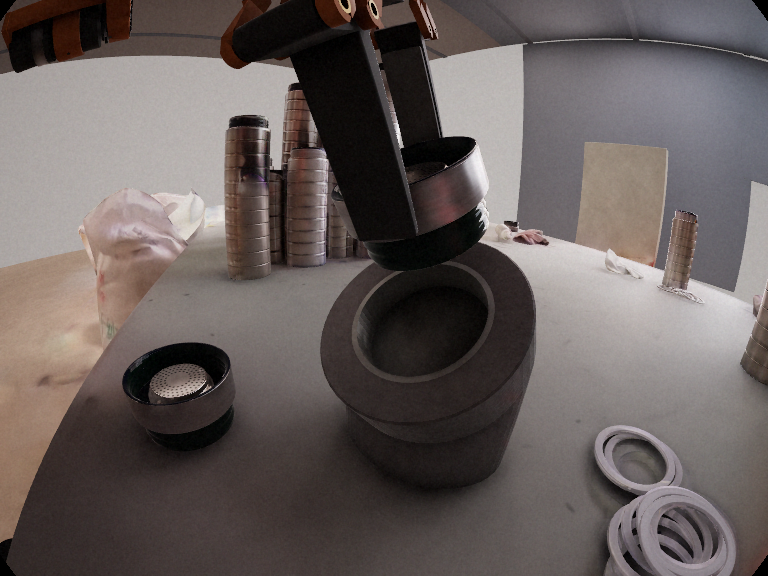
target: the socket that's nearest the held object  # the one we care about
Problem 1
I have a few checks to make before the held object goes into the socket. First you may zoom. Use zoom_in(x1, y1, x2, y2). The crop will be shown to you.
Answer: zoom_in(220, 90, 550, 420)
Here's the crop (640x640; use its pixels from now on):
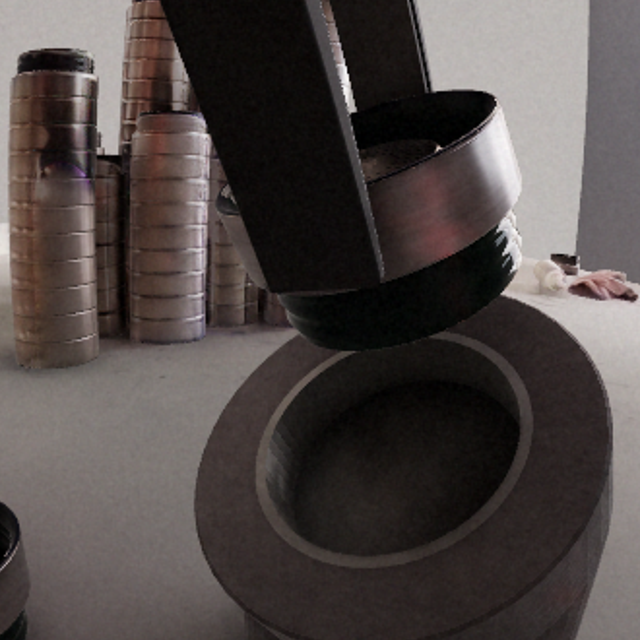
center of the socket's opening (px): (386, 434)
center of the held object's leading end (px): (404, 278)
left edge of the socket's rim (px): (266, 483)
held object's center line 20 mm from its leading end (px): (377, 207)
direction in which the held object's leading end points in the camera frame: [0.37, 0.76, 0.54]
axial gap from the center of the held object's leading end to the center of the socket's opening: 15.1 mm
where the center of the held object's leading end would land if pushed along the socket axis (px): (420, 322)
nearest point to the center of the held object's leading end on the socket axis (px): (365, 392)
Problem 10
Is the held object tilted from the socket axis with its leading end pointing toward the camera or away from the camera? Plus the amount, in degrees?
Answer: toward, 10 degrees
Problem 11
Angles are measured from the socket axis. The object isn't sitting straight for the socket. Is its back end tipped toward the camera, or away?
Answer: Away
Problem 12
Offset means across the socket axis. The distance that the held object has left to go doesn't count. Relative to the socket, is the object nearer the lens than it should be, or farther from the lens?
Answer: Farther
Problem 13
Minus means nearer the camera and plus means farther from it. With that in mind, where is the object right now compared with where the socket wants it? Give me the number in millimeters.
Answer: +31.5 mm
